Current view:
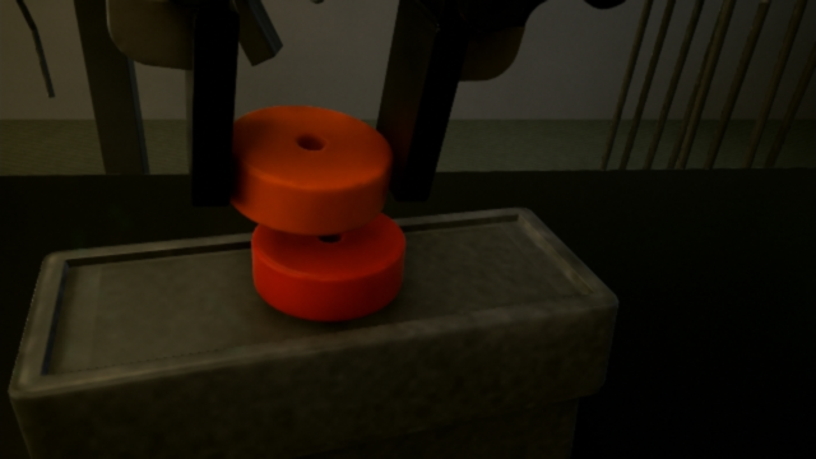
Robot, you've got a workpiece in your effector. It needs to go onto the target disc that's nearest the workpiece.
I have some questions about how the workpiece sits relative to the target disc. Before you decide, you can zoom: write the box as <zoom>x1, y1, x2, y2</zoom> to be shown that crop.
<zoom>80, 10, 490, 420</zoom>
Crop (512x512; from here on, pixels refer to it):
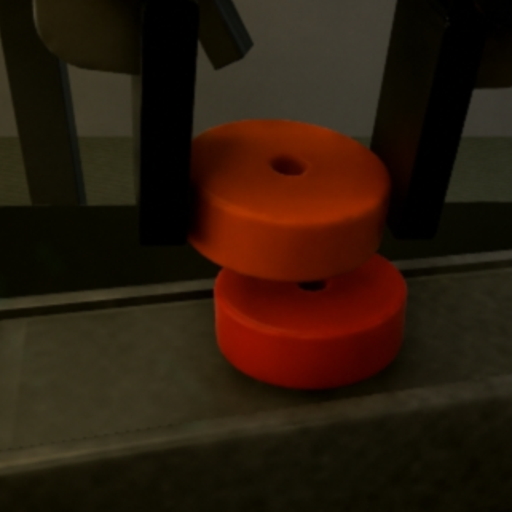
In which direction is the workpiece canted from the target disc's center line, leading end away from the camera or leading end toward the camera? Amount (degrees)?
away, 6 degrees
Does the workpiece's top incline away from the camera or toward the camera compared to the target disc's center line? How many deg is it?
toward, 6 degrees
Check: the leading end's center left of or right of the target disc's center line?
left
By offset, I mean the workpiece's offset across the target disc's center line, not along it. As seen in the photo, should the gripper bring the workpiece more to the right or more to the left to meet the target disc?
It should bring it more to the right.
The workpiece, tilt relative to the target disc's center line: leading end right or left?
left
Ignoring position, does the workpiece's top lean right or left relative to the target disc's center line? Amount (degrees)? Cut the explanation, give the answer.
right, 6 degrees
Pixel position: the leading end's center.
(282, 224)
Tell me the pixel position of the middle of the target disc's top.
(312, 279)
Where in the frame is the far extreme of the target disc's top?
(310, 235)
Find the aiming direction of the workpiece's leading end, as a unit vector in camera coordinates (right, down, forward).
[-0.19, 0.80, 0.57]
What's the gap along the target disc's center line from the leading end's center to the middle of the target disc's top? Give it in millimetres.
11.0 mm
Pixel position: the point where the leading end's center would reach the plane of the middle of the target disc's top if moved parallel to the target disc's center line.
(283, 279)
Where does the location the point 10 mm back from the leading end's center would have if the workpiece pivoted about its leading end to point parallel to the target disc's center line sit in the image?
(281, 169)
